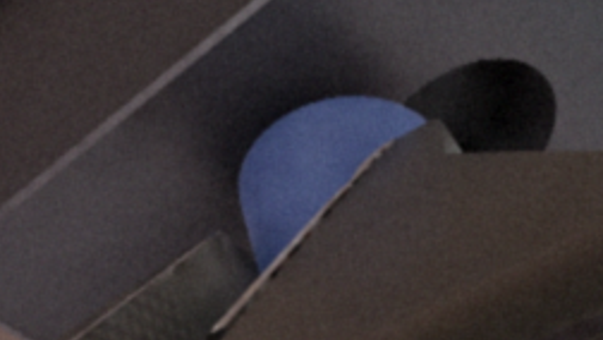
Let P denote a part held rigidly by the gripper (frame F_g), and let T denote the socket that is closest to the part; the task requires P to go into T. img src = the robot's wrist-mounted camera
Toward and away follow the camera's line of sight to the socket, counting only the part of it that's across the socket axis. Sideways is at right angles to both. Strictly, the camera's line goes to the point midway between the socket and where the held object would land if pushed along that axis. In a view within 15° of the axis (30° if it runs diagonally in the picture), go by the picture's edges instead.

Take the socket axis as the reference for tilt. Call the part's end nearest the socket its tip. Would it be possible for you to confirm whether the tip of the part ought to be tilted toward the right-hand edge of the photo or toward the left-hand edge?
It ought to be tilted toward the left-hand edge.

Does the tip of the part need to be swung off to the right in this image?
No.

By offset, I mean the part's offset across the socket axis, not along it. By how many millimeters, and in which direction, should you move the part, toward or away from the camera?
11.2 mm away from the camera

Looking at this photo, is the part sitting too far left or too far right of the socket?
It's sitting too far left.

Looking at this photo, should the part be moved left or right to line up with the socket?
It should be moved right.

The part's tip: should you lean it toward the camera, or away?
toward

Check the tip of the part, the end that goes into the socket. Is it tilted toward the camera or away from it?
Away from it

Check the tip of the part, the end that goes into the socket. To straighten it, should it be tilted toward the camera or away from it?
Toward the camera
